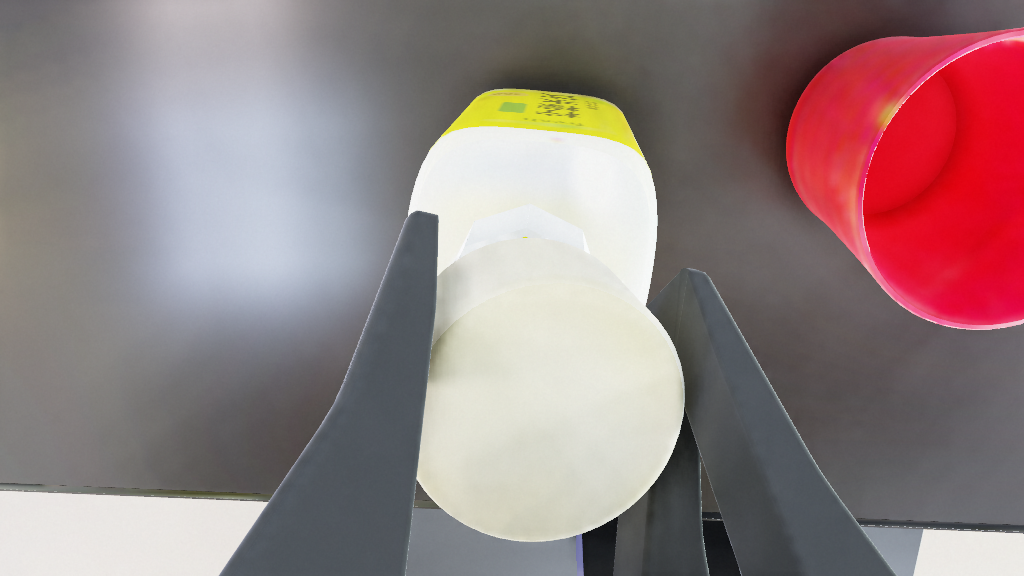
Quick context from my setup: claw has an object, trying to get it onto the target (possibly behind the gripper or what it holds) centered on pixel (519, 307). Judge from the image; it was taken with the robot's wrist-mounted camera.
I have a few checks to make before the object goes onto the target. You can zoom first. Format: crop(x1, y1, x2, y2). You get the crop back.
crop(280, 86, 770, 576)
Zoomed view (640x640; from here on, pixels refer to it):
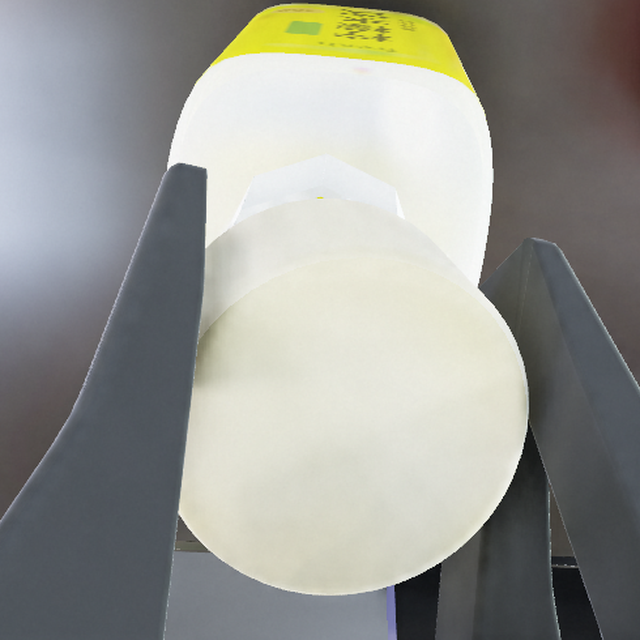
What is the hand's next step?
Swing the object's back end 10° left and 5° away from the camera, pivoting on its leading end. Move the object 3 mm away from the camera. Then guide it straight on.
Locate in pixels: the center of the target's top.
[312, 289]
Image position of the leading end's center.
[318, 353]
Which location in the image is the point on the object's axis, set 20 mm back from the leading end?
[350, 432]
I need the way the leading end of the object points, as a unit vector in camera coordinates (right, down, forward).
[-0.13, -0.27, 0.95]
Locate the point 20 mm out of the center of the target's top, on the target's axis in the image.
[304, 350]
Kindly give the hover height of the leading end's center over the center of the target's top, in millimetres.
28 mm
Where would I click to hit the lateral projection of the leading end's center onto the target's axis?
[300, 380]
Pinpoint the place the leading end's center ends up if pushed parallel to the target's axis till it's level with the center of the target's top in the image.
[326, 266]
